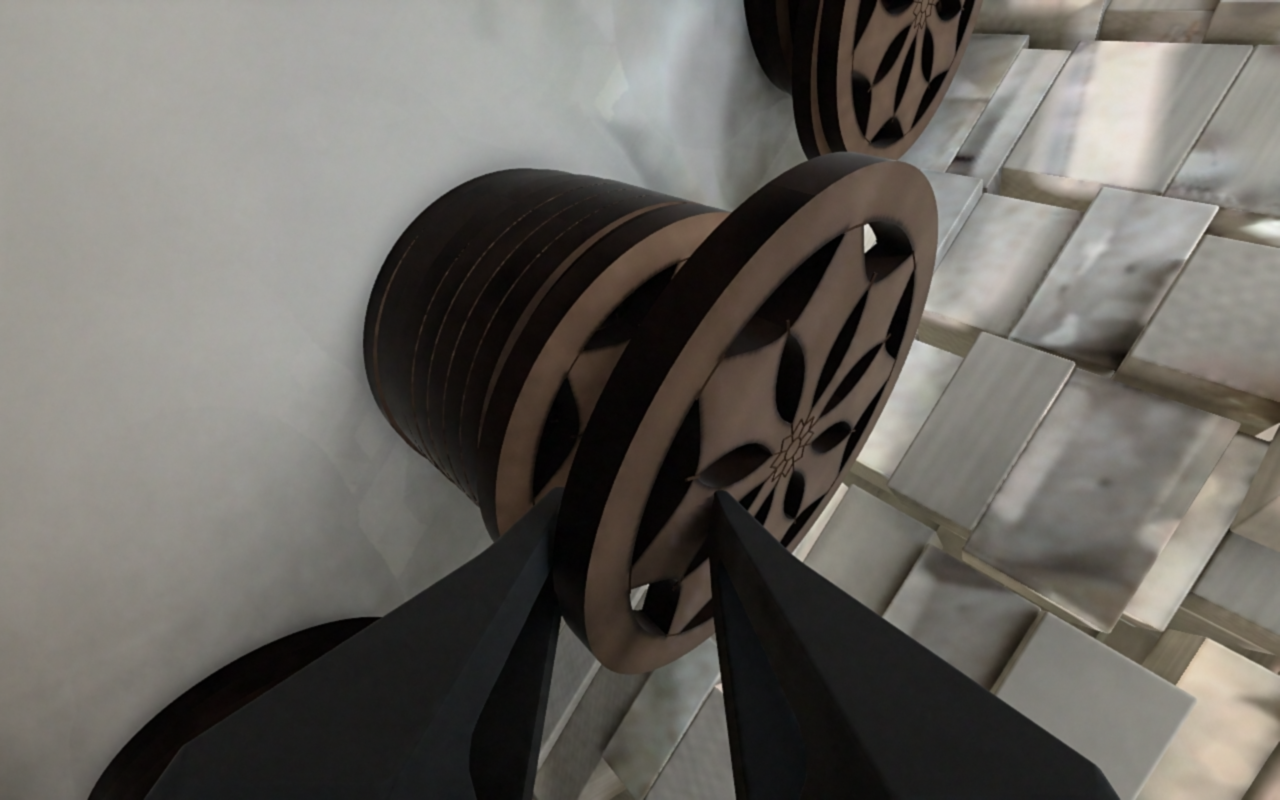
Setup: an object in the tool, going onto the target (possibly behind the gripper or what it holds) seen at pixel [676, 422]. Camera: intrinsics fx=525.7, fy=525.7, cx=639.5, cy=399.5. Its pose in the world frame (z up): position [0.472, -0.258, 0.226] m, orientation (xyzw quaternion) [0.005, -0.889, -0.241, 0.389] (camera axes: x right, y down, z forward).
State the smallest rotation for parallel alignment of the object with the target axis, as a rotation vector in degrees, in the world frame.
[1, 1, 0]

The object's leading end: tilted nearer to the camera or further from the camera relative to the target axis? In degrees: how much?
1° nearer

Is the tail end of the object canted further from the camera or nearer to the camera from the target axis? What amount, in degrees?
1° further

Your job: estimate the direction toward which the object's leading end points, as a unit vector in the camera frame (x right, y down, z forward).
[-0.69, -0.45, 0.56]

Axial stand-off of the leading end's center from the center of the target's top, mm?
35.7 mm

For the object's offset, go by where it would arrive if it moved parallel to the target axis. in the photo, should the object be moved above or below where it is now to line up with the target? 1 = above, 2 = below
2

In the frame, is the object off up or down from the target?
up

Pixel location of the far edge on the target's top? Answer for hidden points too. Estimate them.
[746, 459]

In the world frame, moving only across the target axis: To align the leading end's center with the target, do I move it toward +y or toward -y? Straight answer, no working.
+y

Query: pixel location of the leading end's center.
[761, 430]

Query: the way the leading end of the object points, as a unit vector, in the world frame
[0.01, -0.02, -1.00]

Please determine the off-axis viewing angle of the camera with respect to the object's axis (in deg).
69

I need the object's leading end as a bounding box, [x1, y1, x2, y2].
[552, 154, 901, 644]

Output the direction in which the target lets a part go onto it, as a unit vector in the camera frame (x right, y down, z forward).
[-0.69, -0.43, 0.58]

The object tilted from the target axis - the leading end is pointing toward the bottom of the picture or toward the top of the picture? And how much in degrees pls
1° up

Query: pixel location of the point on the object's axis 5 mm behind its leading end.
[777, 439]

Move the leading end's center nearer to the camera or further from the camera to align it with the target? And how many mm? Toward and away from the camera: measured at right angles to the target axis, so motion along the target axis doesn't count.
19.7 mm further

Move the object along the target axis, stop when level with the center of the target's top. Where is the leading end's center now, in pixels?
[665, 375]
